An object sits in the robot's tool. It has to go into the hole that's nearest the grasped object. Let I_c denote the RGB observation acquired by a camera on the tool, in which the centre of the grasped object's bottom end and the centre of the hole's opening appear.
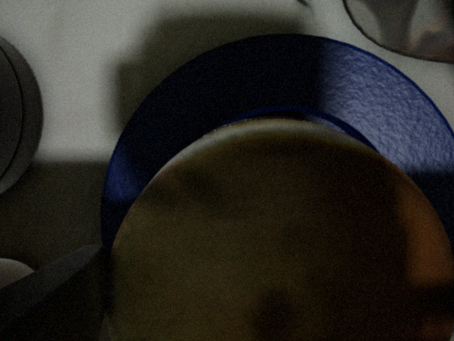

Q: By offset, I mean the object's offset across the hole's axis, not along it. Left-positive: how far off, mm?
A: 3.7 mm
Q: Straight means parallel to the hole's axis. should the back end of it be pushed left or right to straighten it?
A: left
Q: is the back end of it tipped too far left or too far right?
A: right
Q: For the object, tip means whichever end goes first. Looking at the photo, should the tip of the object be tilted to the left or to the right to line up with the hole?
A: To the right.
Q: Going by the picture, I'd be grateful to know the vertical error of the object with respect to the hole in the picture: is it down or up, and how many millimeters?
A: Down, 2.3 mm
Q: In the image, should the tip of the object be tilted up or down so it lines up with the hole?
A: down
